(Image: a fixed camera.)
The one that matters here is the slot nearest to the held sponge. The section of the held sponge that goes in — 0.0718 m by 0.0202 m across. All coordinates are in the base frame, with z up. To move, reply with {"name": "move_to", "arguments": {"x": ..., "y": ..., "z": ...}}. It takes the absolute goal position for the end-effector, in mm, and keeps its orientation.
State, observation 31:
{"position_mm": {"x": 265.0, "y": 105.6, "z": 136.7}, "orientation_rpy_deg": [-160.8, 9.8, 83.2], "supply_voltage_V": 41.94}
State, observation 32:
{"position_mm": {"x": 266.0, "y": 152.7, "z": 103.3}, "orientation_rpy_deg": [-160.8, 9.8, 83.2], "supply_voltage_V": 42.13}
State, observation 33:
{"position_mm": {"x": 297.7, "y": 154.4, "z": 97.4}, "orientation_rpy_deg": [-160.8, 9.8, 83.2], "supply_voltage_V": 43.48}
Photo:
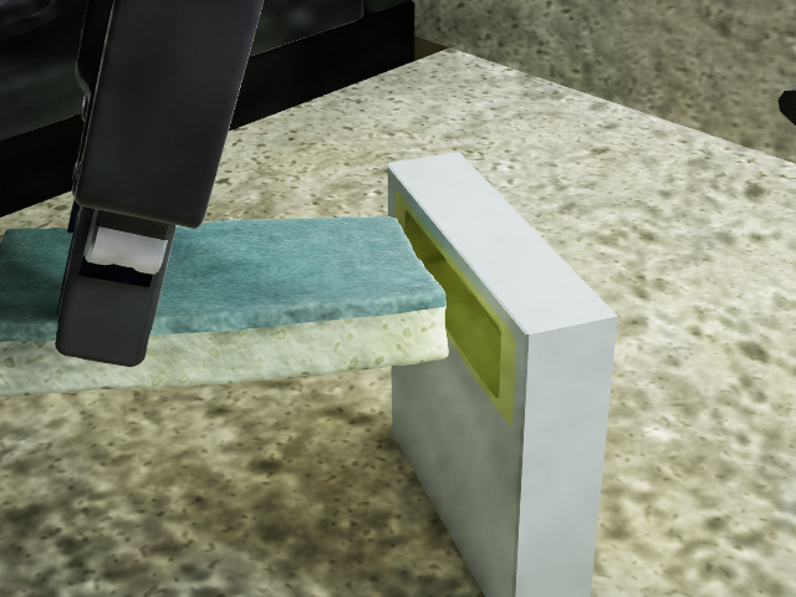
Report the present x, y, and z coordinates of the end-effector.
{"x": 297.7, "y": 154.4, "z": 97.4}

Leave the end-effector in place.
{"name": "move_to", "arguments": {"x": 297.7, "y": 154.4, "z": 97.4}}
